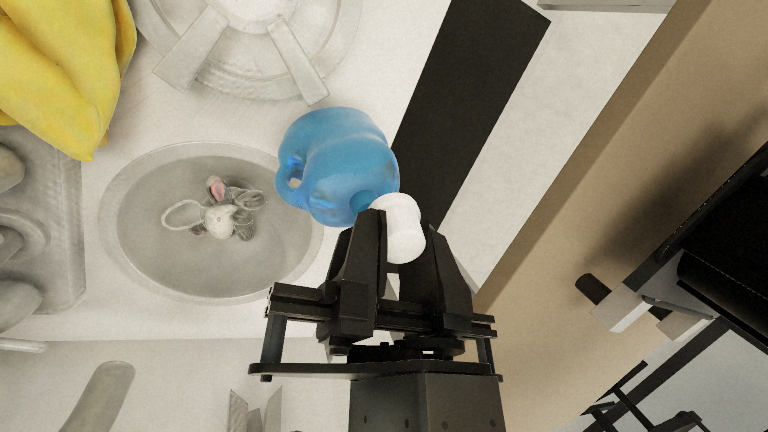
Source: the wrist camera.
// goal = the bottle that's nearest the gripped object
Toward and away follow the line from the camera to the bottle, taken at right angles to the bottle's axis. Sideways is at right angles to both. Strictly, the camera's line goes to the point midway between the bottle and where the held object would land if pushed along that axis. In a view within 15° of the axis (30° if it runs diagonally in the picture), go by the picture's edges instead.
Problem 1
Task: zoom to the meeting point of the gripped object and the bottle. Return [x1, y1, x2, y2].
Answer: [320, 170, 430, 280]
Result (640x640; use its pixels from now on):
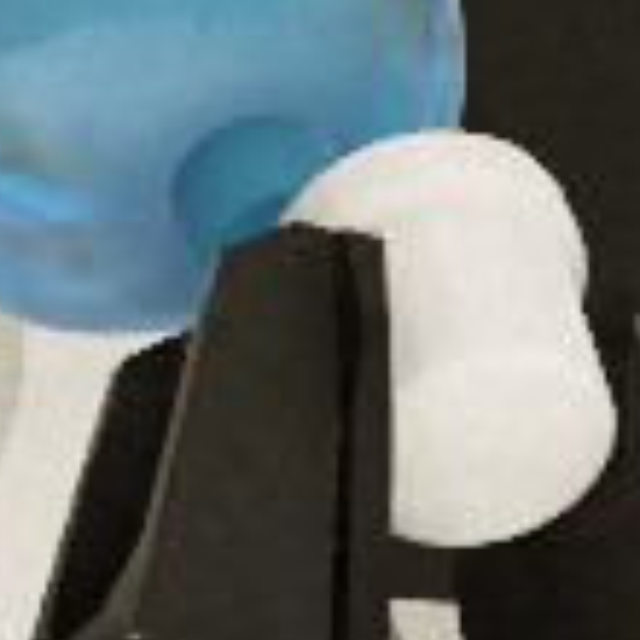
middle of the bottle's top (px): (294,268)
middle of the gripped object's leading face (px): (418,254)
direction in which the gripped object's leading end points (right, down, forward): [-0.19, -0.63, 0.75]
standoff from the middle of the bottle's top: 2 mm
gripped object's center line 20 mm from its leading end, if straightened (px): (507,399)
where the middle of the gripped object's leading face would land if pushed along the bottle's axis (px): (409,240)
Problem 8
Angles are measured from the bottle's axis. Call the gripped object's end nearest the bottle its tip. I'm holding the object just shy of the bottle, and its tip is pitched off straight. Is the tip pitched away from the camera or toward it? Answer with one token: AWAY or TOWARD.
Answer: TOWARD
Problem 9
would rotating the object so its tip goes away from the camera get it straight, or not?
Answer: yes
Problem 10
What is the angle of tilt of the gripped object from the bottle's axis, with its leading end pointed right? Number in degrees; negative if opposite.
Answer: 9
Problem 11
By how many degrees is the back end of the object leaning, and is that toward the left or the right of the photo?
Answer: 9°, toward the left.
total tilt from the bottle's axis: 9°
